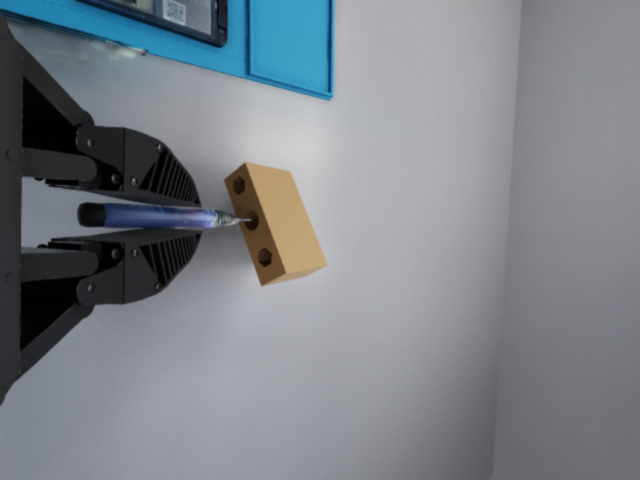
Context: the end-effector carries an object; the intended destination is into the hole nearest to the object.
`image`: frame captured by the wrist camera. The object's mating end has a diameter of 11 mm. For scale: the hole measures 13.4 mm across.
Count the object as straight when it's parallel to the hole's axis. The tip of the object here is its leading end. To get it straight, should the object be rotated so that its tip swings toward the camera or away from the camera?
Away from the camera
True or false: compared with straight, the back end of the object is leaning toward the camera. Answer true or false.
false
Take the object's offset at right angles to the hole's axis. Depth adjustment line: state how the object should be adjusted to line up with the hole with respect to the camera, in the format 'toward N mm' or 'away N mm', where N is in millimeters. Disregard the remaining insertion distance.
away 1.9 mm
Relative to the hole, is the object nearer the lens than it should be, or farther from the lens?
Nearer
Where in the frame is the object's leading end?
[251, 219]
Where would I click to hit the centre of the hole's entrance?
[251, 220]
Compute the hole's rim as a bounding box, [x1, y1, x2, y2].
[244, 210, 258, 230]
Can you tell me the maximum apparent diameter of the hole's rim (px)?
20 px
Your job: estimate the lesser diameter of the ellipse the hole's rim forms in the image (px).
14 px
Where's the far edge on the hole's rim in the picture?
[244, 220]
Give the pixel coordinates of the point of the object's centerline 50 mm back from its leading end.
[178, 217]
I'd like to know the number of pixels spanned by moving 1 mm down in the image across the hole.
1.5
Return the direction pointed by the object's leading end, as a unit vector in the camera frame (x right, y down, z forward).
[0.65, -0.02, 0.76]
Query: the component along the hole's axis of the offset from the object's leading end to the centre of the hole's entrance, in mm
1.9 mm
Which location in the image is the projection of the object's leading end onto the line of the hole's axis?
[249, 220]
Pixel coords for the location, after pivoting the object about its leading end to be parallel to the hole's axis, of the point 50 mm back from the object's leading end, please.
[184, 218]
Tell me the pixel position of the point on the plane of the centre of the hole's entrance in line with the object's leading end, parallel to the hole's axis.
[253, 219]
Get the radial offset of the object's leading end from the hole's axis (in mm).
1.9 mm
